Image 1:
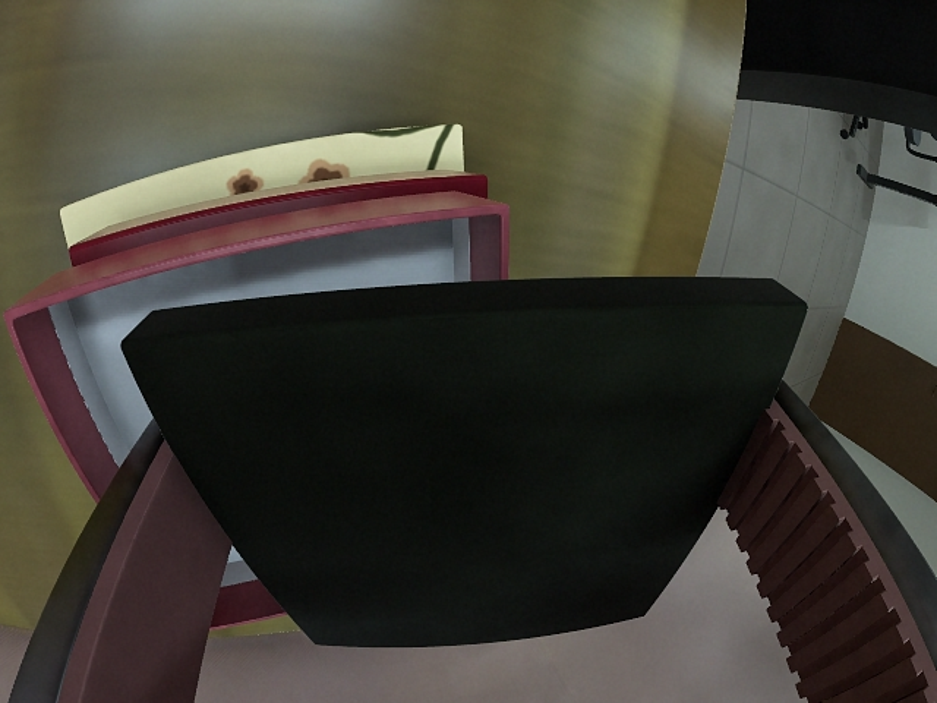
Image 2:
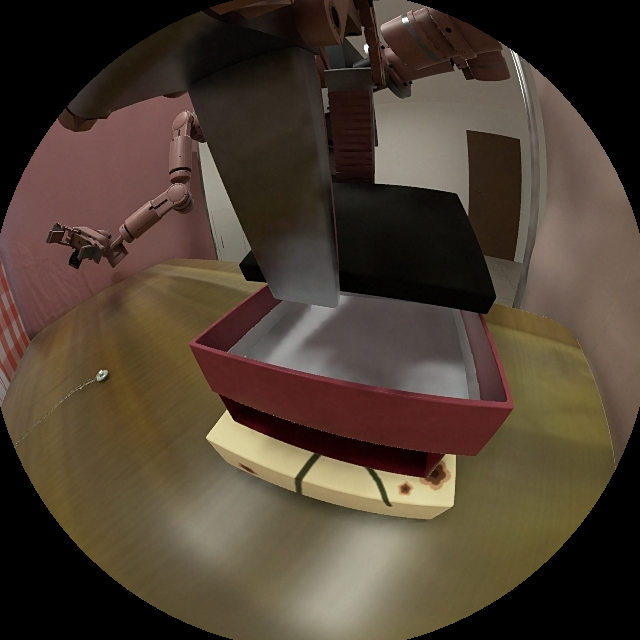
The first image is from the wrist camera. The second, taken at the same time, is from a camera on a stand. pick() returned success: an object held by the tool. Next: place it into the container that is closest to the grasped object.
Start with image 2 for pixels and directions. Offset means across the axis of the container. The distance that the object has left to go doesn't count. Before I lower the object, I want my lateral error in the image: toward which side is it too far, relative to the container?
The right.
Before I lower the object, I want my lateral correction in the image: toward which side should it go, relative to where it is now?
The left.
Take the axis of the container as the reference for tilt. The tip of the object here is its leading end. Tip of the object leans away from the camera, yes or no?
Yes
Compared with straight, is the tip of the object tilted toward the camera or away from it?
The tip is tilted 21° away from the camera.
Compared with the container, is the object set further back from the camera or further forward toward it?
Further back
